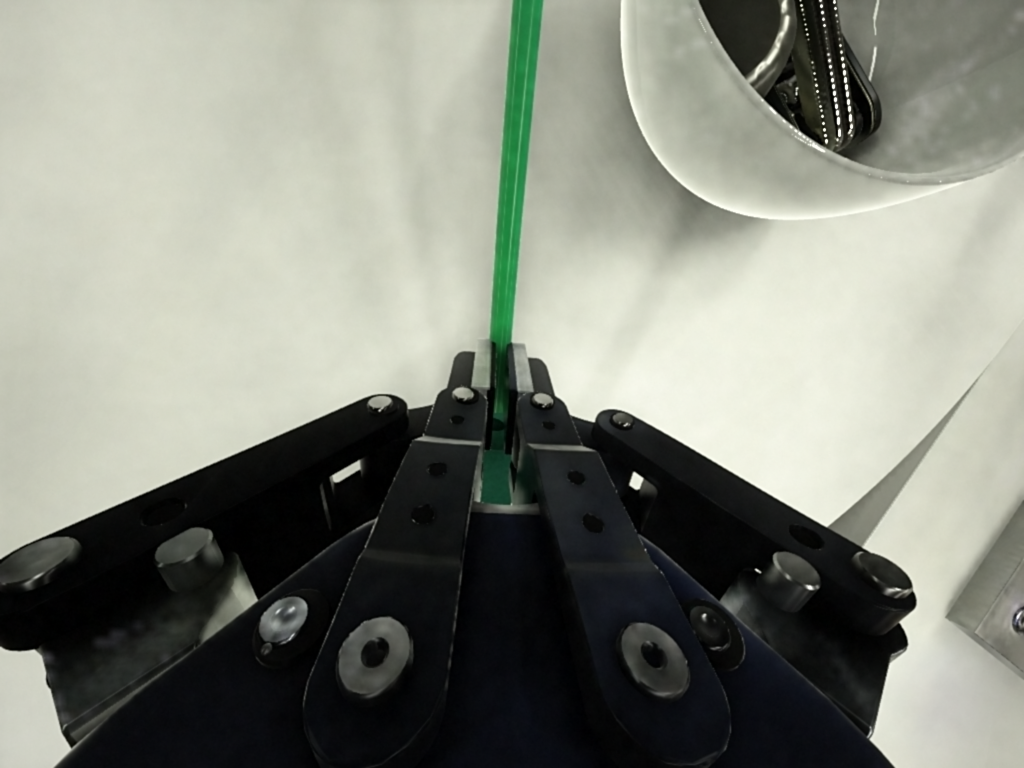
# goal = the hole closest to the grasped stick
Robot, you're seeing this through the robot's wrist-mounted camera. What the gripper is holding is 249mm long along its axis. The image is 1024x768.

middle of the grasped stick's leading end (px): (495, 408)
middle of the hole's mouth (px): (492, 423)
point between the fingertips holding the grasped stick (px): (497, 368)
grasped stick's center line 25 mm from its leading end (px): (501, 344)
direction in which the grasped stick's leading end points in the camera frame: [-0.10, 0.93, 0.35]
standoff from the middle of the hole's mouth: 6.5 mm
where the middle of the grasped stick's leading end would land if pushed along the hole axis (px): (491, 423)
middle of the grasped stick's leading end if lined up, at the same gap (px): (495, 409)
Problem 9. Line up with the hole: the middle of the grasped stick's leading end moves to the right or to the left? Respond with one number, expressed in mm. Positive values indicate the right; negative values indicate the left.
+0.2
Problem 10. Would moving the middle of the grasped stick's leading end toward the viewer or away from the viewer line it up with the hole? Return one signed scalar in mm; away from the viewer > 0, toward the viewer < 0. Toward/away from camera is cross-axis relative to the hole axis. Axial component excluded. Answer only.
-0.5
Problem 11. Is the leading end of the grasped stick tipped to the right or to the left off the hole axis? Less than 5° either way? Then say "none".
right
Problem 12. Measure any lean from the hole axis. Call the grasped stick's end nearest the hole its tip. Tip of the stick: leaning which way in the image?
Right
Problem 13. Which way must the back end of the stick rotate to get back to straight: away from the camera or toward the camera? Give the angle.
Toward the camera, 2°
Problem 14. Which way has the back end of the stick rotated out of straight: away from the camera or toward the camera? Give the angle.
Away from the camera, 2°
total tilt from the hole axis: 8°
